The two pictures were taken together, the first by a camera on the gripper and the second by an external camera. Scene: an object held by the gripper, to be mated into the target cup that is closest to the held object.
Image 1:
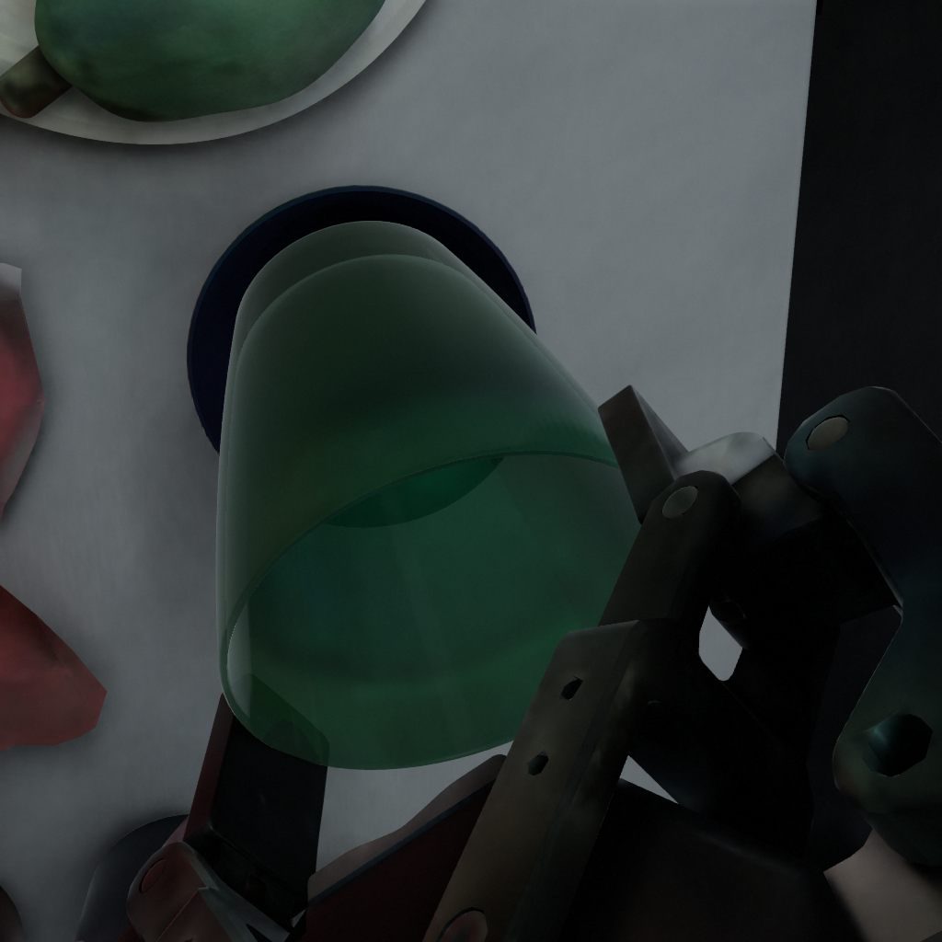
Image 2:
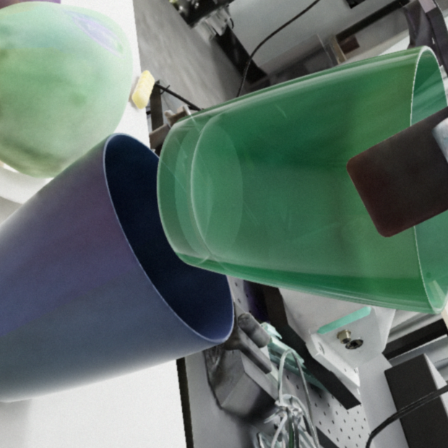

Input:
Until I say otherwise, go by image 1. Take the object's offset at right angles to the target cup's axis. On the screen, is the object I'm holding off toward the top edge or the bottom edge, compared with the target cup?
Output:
top
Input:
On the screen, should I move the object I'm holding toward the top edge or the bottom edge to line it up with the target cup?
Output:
bottom
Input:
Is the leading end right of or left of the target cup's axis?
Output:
Left
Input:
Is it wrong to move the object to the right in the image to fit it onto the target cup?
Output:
No
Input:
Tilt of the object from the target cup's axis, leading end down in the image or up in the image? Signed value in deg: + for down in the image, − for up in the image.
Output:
-24
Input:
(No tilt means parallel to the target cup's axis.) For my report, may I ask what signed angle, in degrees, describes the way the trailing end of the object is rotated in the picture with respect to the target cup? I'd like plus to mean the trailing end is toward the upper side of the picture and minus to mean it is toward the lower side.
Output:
-24°
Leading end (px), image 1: (355, 324)
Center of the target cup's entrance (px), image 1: (366, 364)
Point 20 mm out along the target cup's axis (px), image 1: (373, 389)
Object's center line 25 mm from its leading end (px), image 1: (385, 399)
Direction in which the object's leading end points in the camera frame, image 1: [-0.30, -0.68, 0.67]
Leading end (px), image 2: (192, 191)
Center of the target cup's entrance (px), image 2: (171, 235)
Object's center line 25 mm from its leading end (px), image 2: (260, 187)
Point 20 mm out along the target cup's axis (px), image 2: (222, 208)
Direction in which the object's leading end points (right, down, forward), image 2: [-0.92, 0.04, 0.39]
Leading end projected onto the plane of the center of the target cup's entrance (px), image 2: (164, 206)
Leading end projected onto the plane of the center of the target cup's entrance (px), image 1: (352, 312)
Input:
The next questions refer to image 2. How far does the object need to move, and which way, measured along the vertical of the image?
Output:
10 mm toward the bottom
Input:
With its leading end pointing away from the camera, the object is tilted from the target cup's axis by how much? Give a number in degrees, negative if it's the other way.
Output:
12
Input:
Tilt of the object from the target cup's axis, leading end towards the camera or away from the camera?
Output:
Away
